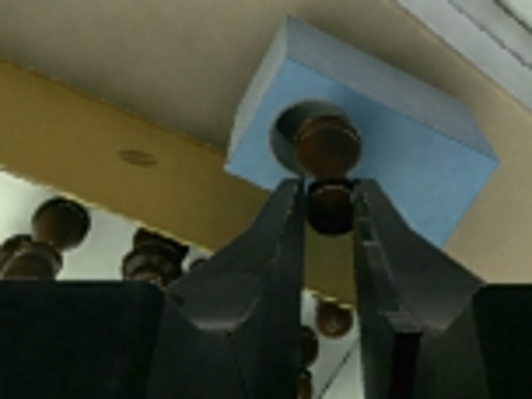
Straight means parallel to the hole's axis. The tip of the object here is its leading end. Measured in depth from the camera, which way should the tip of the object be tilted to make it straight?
Away from the camera
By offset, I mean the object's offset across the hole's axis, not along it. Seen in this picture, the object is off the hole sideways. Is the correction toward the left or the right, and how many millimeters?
Toward the left, 4 mm
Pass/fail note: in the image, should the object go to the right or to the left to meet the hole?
To the left
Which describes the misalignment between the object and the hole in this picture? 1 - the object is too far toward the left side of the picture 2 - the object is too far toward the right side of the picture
2
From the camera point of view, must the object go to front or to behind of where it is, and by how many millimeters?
To behind, 2 mm
